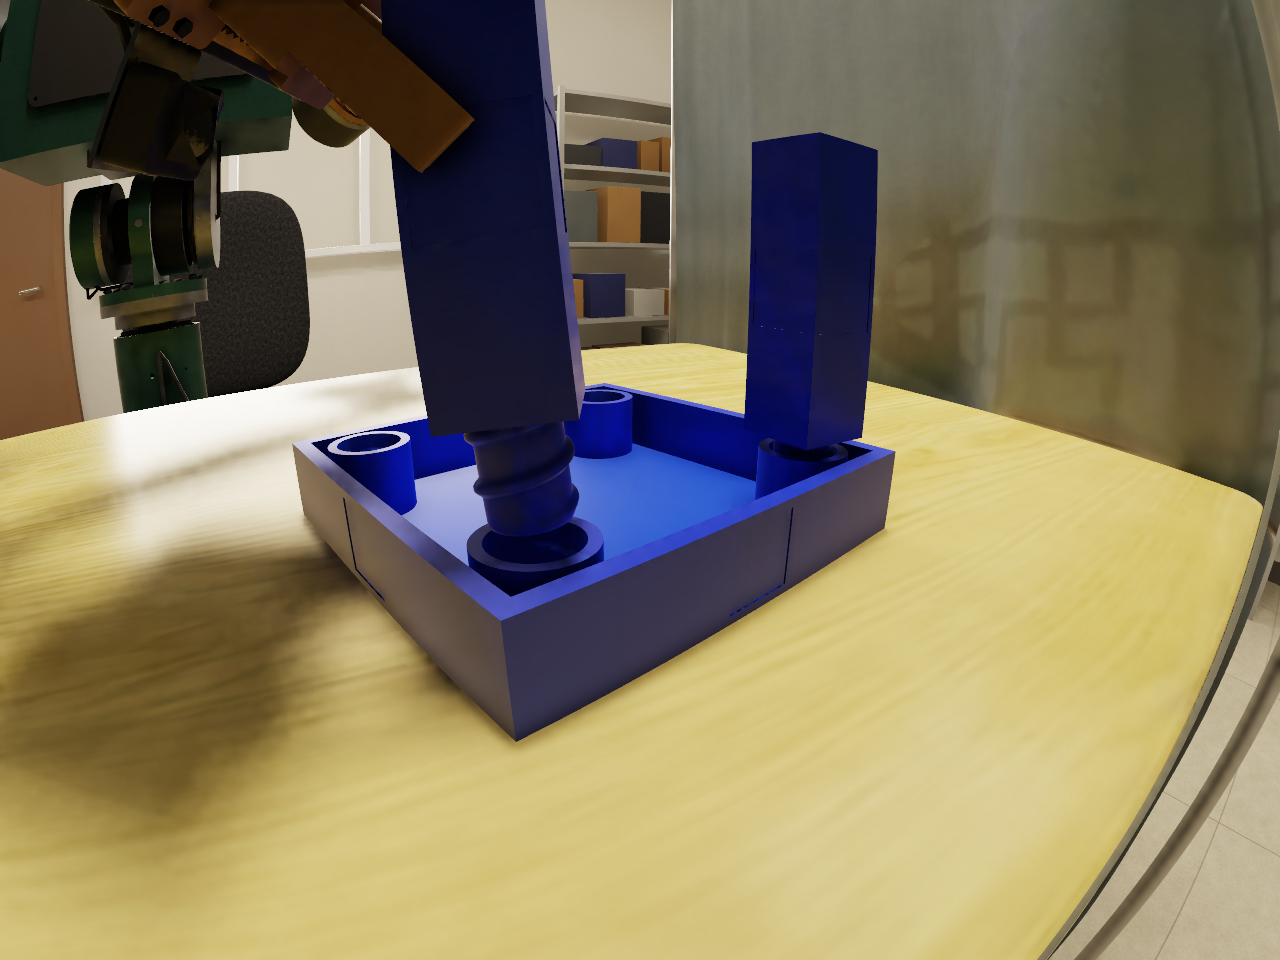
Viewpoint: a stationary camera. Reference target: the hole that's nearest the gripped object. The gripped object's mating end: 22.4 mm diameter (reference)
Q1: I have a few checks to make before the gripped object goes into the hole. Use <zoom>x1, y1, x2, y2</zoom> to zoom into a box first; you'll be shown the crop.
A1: <zoom>270, 140, 750, 620</zoom>
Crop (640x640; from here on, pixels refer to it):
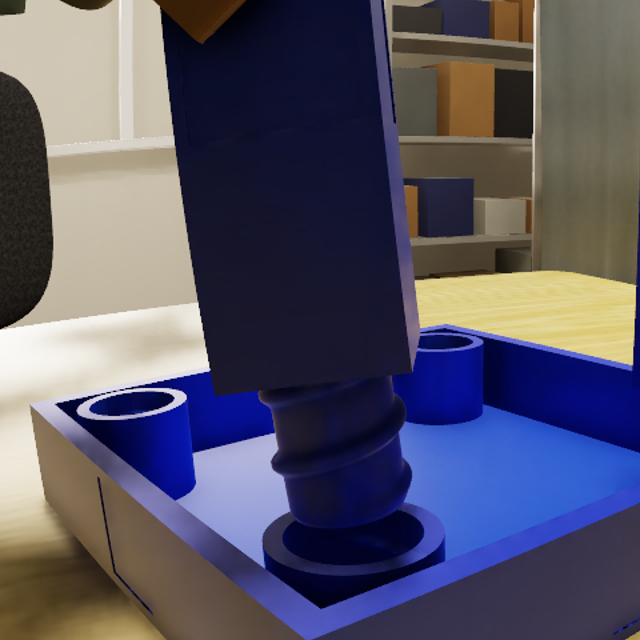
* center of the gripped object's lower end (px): [349, 504]
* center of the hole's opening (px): [353, 532]
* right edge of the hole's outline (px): [424, 528]
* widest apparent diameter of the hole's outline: 143 px
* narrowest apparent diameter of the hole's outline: 60 px
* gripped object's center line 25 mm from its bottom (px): [326, 360]
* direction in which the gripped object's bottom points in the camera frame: [0.10, 0.94, 0.34]
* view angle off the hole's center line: 65°
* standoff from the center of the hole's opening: 5 mm
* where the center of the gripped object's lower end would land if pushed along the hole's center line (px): [351, 533]
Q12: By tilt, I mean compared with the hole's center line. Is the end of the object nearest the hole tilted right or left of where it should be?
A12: right
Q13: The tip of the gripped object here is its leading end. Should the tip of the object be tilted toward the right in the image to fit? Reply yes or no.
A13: no
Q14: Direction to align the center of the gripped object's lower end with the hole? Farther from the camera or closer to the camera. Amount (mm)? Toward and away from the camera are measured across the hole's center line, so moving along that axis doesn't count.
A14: 0 mm
